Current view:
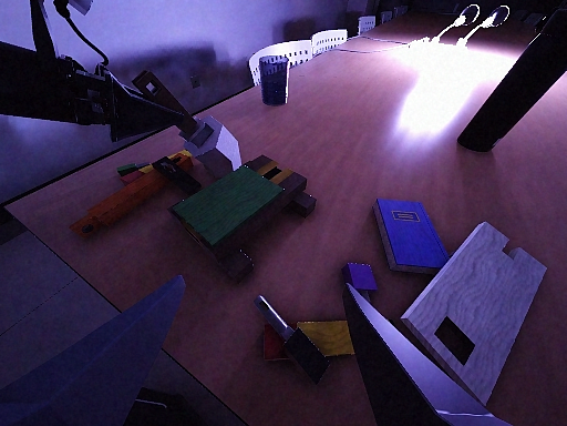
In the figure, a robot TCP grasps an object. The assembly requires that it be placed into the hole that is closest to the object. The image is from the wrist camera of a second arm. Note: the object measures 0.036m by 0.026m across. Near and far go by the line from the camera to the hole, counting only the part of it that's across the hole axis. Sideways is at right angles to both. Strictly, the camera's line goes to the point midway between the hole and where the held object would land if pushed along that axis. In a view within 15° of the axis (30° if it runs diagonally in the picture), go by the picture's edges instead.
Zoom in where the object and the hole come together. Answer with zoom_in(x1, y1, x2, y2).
zoom_in(110, 40, 230, 160)
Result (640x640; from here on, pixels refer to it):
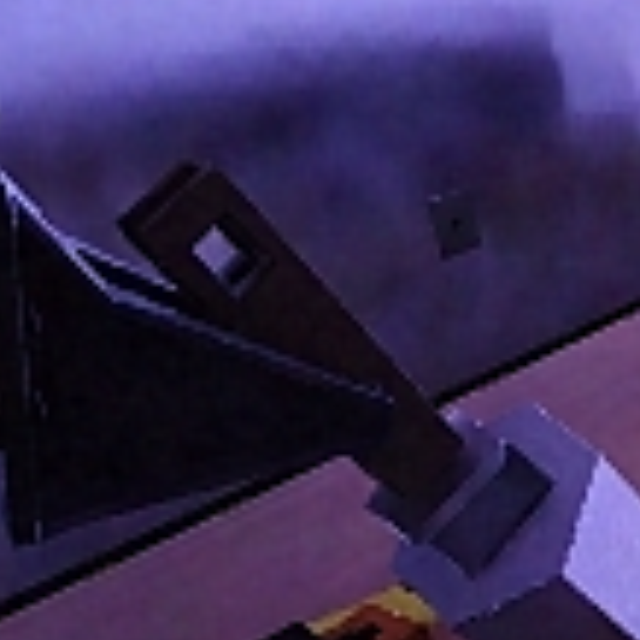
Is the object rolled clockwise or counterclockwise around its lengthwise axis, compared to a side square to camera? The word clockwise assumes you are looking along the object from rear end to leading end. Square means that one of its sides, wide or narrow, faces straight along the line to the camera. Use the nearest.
Counterclockwise
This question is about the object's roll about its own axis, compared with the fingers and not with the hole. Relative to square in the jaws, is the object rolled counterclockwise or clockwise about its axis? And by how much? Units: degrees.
Counterclockwise, 5.5 deg
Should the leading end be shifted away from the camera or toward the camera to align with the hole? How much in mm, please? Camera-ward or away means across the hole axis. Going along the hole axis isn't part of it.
Unclear from this view: somewhere between 10.0 mm toward and 1.0 mm away. A closer look or another angle would help.
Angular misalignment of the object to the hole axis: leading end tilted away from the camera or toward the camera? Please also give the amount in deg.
Toward, 11.2 deg
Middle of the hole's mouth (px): (490, 511)
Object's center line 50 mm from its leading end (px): (287, 324)
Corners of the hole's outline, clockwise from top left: (507, 441), (558, 482), (473, 584), (425, 539)
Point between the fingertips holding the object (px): (368, 405)
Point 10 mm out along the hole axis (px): (465, 489)
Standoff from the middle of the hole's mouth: 12.3 mm
